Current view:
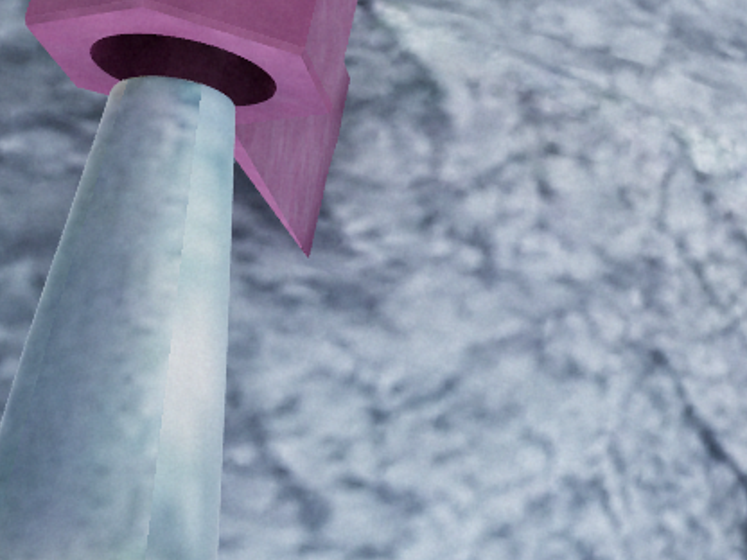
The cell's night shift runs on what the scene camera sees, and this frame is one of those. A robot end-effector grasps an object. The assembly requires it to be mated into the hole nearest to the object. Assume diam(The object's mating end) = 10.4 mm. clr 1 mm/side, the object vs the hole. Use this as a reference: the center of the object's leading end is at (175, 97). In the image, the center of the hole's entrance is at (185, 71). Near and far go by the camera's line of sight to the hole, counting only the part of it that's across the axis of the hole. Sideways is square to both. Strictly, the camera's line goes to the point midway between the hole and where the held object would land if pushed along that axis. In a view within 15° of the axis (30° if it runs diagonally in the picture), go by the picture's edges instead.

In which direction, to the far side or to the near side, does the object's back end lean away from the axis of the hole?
Near side
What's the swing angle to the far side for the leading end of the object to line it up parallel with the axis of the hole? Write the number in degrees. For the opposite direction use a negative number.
-2
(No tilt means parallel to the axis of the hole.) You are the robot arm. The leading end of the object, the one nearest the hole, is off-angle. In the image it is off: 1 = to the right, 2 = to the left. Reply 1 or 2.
2
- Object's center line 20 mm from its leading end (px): (117, 374)
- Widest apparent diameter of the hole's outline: 190 px
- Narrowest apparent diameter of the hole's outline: 62 px
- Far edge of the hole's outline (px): (177, 100)
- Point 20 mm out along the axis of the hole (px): (110, 344)
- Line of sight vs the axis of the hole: 69°
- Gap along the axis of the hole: 2.1 mm
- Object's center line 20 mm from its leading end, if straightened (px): (98, 374)
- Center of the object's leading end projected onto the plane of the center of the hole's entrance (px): (182, 70)
